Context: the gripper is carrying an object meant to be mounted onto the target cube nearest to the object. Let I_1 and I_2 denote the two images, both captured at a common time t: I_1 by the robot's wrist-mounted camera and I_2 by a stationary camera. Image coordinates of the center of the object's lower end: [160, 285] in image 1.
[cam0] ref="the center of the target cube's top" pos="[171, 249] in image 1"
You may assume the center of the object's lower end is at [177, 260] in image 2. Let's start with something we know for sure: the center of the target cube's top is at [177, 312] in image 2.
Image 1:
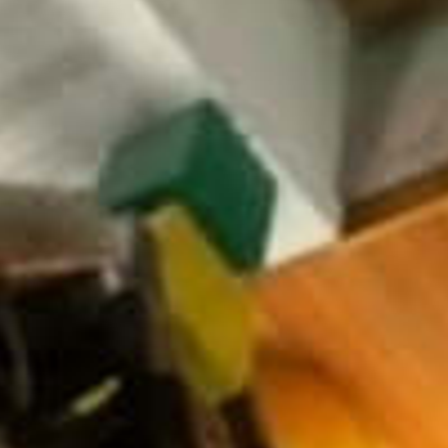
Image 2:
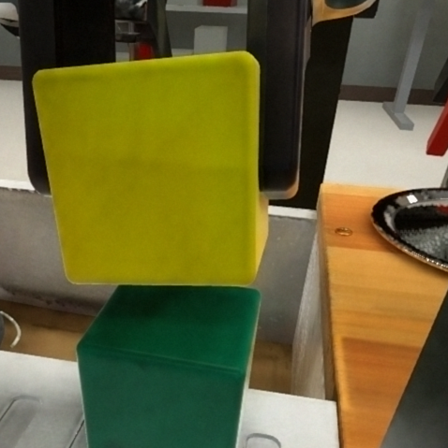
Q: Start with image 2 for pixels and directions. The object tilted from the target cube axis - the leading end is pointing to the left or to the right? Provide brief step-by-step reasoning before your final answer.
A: Leading end at [177, 260]
20 mm back along its center line: [169, 135]
If it were straight, that would be at [181, 139]
The difference has a component of 11.4 px to the left
At about 6.55 px/mm, that's 11.4 / 6.55 = 1.7 mm
Its tail end leans asin(1.7 / 20) = 5° that way, so its leading end points to the right
So: right

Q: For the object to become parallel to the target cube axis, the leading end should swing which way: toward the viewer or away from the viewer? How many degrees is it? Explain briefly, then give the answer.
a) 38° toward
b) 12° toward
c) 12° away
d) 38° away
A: If it were straight, the object would be seen about 63° from end-on
It's seen about 75° from end-on
Its tail end leans 75 - 63 = 12° away from the viewer, so its leading end points toward the viewer
So: c

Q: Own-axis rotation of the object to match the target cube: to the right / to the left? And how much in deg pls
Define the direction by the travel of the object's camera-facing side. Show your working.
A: Across its leading end, its midline runs from [99, 260] to [262, 260]
Matched to the target cube, that would run from [100, 260] to [262, 261]
So it's rolled about 1° to the right
So: 1° left
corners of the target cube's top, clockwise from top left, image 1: [75, 225], [185, 176], [266, 273], [158, 312]
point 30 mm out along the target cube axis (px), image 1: [138, 357]
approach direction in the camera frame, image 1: [0.16, -0.68, 0.72]
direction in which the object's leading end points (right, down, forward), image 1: [0.08, -0.52, 0.85]
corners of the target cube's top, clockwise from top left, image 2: [127, 266], [264, 285], [245, 374], [71, 345]
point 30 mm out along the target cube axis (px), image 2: [181, 144]
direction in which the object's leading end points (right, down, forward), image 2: [0.06, 0.90, 0.42]
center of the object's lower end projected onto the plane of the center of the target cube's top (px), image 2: [176, 312]
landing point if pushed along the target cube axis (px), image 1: [170, 248]

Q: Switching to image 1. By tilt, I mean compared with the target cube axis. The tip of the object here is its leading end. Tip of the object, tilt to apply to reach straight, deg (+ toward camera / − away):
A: 13°
